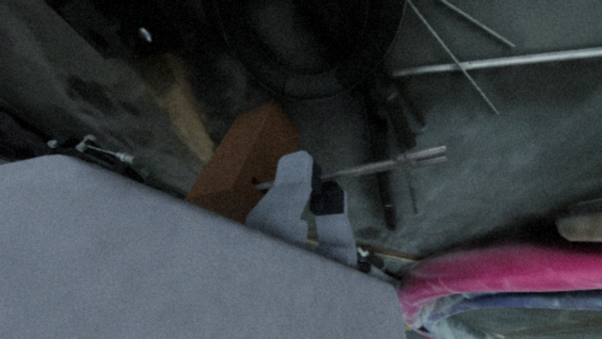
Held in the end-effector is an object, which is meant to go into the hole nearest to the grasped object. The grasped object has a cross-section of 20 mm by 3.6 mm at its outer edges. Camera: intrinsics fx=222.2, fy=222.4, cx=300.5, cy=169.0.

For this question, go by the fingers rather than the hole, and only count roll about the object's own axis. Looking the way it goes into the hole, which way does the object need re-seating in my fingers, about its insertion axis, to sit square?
Clockwise
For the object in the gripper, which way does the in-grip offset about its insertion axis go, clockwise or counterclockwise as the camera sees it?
counterclockwise
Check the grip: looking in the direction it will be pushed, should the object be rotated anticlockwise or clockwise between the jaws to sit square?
It should be rotated clockwise between the jaws.
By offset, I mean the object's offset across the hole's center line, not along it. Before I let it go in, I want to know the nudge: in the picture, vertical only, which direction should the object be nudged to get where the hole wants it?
Up
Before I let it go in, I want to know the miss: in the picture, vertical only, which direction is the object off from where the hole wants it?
Down
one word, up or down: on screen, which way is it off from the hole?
down
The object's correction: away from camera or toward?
Toward the camera.
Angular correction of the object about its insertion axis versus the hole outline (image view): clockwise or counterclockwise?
clockwise
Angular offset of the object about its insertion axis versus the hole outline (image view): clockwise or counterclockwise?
counterclockwise
